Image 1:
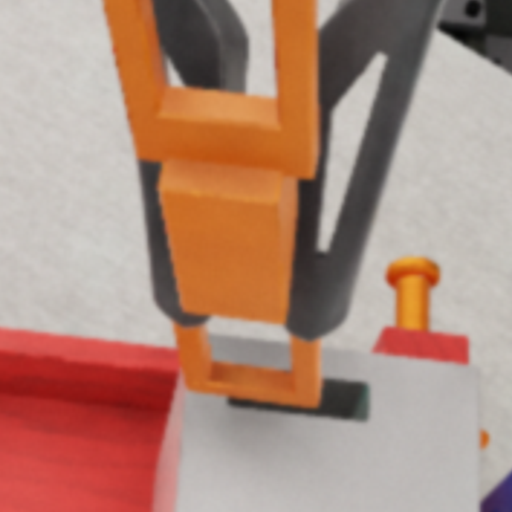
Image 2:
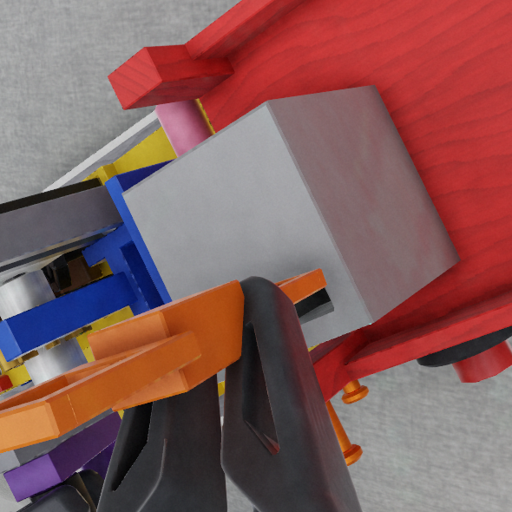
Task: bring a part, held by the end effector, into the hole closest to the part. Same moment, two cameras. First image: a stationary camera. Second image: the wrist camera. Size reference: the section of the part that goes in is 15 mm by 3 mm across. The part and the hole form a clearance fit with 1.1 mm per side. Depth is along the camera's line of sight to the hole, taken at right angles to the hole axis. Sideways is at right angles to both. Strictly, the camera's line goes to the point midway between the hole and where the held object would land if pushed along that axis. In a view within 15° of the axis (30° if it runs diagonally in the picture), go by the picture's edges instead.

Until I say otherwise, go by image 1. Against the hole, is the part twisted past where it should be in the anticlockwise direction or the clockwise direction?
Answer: clockwise
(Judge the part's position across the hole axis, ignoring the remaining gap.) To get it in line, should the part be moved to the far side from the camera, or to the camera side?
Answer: To the far side from the camera, 6.0 mm.
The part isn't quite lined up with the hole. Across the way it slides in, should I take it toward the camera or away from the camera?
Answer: away
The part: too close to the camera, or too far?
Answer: Too close
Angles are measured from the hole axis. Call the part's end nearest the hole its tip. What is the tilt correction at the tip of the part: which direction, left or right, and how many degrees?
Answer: Left, 11°
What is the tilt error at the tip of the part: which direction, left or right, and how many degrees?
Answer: Right, 11°
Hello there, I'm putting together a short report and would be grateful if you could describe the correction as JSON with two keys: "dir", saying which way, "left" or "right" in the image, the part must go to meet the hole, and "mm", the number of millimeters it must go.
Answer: {"dir": "right", "mm": 5.1}
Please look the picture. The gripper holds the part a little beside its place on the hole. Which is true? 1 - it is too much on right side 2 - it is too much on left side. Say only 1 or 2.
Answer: 2
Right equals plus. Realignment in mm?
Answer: 5.1 mm
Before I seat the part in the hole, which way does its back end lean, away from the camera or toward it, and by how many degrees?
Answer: Toward the camera, by 4 degrees.
